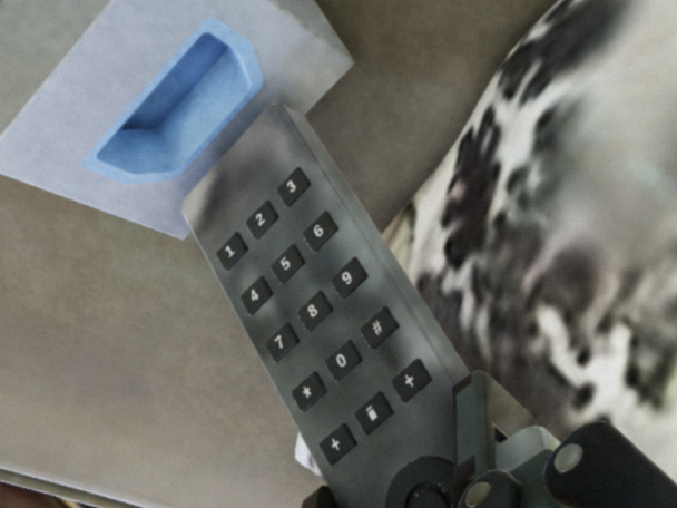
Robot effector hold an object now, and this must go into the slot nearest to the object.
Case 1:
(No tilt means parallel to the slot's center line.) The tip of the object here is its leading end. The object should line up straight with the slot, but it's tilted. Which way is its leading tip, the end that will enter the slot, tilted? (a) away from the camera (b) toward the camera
b

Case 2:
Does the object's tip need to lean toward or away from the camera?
It needs to lean away from the camera.

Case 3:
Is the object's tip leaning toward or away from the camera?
It's leaning toward the camera.

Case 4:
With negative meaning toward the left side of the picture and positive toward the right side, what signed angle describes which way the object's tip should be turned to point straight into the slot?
+4°

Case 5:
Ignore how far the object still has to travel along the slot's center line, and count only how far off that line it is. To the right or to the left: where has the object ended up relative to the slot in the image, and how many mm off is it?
To the right, 10.5 mm

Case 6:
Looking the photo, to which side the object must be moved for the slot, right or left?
Left

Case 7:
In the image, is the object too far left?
No

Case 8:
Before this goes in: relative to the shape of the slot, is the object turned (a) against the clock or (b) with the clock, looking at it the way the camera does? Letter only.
a

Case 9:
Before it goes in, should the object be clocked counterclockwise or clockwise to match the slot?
clockwise

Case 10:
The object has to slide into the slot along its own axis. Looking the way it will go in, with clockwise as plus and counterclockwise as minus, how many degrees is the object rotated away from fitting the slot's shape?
-2°

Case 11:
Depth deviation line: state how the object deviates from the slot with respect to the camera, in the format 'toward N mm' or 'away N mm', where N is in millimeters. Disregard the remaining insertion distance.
away 20.1 mm

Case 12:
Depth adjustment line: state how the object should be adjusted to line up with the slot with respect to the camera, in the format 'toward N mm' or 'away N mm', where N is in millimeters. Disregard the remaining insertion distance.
toward 20.1 mm
